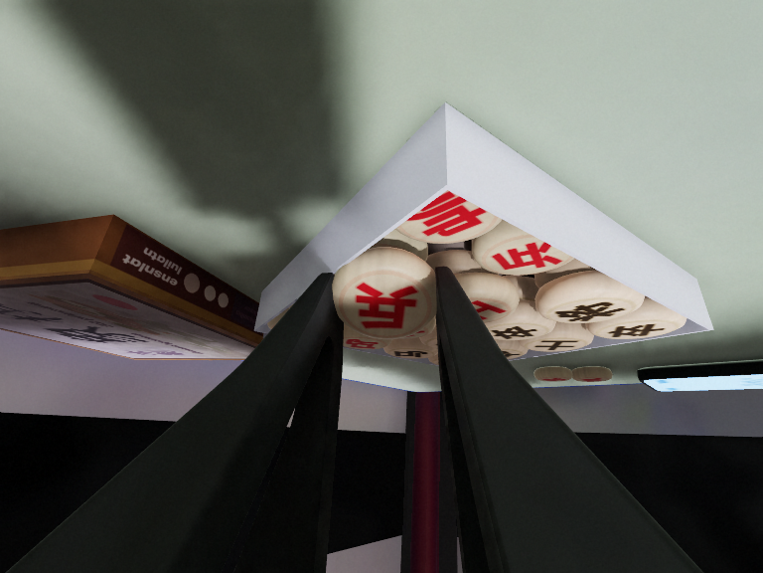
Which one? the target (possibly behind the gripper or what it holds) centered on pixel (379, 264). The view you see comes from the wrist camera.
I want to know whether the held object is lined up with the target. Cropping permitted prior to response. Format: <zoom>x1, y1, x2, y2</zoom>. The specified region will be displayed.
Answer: <zoom>310, 170, 490, 350</zoom>
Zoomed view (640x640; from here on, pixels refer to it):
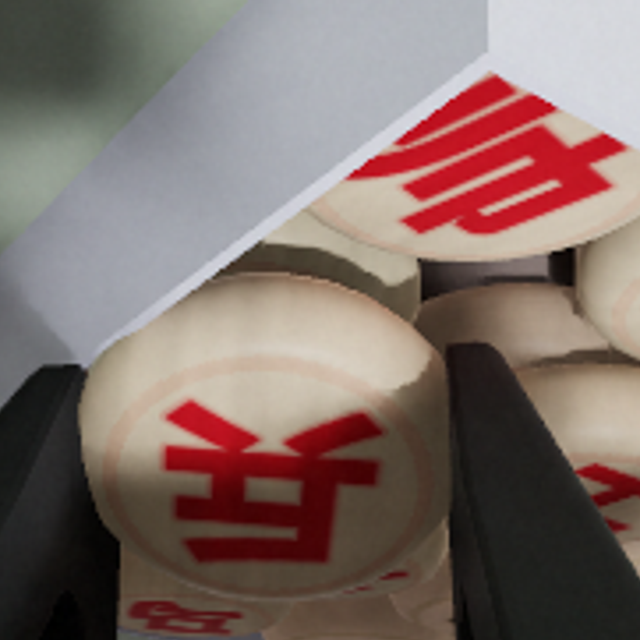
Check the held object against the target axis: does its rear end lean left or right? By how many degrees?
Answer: 1° left
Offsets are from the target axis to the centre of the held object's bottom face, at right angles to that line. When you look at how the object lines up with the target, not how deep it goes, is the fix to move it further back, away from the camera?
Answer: Yes
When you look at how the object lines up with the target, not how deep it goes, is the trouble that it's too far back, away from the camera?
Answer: No
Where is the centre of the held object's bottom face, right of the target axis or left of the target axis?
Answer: right
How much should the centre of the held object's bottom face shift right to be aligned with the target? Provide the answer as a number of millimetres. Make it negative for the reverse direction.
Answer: -2.3
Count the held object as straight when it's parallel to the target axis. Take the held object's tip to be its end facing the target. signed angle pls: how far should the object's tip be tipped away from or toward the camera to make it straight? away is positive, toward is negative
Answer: -27°
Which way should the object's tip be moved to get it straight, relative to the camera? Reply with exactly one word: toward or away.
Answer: toward
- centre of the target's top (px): [245, 335]
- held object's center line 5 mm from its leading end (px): [269, 457]
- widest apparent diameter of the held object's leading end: 354 px
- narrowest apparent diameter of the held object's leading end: 269 px
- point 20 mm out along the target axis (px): [230, 587]
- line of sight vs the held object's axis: 40°
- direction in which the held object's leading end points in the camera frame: [0.06, -0.65, 0.76]
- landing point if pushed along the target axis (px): [277, 309]
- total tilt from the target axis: 27°
